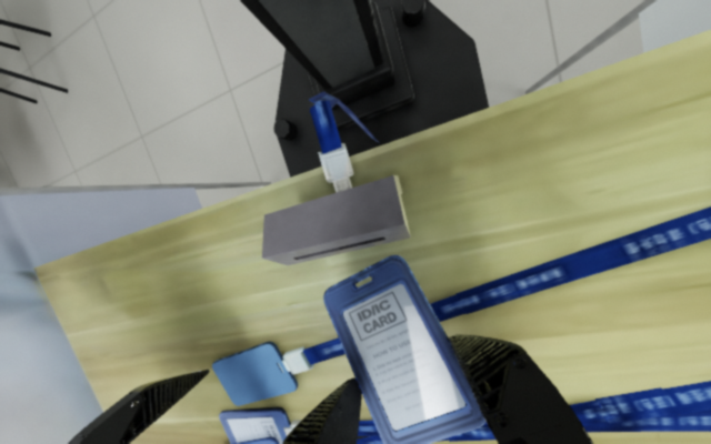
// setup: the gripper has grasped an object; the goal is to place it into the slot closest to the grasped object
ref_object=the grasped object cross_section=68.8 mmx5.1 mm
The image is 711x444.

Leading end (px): (358, 272)
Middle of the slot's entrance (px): (337, 249)
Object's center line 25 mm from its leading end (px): (374, 304)
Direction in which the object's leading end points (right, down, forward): [-0.44, -0.86, 0.26]
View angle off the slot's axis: 72 degrees
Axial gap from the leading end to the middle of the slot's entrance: 15.2 mm
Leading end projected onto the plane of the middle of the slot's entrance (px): (356, 252)
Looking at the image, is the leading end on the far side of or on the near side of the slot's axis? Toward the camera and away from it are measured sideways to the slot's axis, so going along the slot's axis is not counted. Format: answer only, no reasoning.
Far side
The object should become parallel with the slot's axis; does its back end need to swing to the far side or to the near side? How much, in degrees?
7 degrees to the near side
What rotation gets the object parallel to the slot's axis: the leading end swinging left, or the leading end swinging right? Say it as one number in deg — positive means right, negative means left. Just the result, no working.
19
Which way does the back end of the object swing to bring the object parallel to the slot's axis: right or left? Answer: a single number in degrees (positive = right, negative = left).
-19
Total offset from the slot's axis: 19.0 mm
